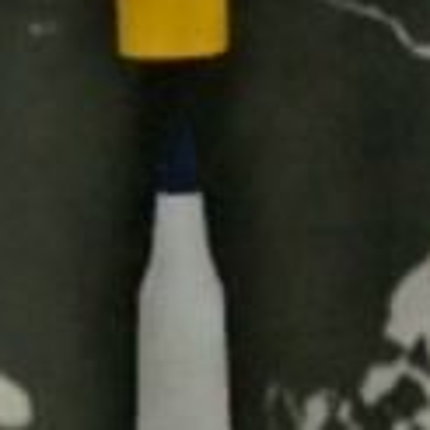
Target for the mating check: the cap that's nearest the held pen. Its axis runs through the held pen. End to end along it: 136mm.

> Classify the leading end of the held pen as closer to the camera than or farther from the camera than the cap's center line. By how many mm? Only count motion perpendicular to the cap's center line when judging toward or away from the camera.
Can't tell exactly from this view: somewhere between 3.0 mm closer and 10.0 mm farther. A closer look or another angle would help.
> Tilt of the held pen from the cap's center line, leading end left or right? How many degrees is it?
1 degree right
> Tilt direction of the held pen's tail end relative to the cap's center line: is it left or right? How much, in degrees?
1 degree left
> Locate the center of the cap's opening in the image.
(173, 50)
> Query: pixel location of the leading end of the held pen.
(177, 114)
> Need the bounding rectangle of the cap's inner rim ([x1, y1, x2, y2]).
[128, 45, 219, 57]
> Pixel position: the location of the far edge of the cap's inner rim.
(173, 45)
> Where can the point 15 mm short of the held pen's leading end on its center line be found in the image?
(180, 275)
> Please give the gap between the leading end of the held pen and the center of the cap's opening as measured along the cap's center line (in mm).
6.4
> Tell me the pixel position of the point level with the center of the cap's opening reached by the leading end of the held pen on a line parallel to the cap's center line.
(175, 51)
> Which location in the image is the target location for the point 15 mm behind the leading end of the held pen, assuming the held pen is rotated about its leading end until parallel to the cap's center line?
(184, 265)
